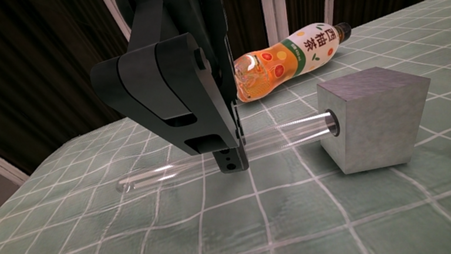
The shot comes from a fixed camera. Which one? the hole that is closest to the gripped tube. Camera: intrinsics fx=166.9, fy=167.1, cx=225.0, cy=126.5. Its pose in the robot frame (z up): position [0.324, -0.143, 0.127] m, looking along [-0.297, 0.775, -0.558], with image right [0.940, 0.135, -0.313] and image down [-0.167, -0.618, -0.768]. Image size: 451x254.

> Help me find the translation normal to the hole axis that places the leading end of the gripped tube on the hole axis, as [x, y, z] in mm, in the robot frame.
[-0.2, 1.0, -2.4]

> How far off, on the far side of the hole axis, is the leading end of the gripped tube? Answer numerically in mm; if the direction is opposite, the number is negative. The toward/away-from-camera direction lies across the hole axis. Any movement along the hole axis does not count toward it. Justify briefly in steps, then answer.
Leading end at x=329, y=121, hole at x=331, y=122
Gap along the axis ≈ 2.0 mm
Pushed straight in, it lands at x=332, y=121
Its miss has a component of 1.4 px toward the camera
Scale that way ≈ 0.61 px/mm
Offset = 1.4 / 0.61 = 2.3 mm
So: -2.3

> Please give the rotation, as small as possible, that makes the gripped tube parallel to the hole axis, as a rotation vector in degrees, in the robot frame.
[-1, 6, 1]

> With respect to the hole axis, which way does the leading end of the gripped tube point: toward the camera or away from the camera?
toward

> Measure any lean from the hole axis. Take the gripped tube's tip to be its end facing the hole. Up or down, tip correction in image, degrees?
Down 4°

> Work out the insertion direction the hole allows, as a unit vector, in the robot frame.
[0.99, 0.15, 0.00]
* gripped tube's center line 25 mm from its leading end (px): x=294, y=132
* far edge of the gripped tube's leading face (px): x=325, y=122
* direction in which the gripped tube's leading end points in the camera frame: [0.91, -0.32, -0.25]
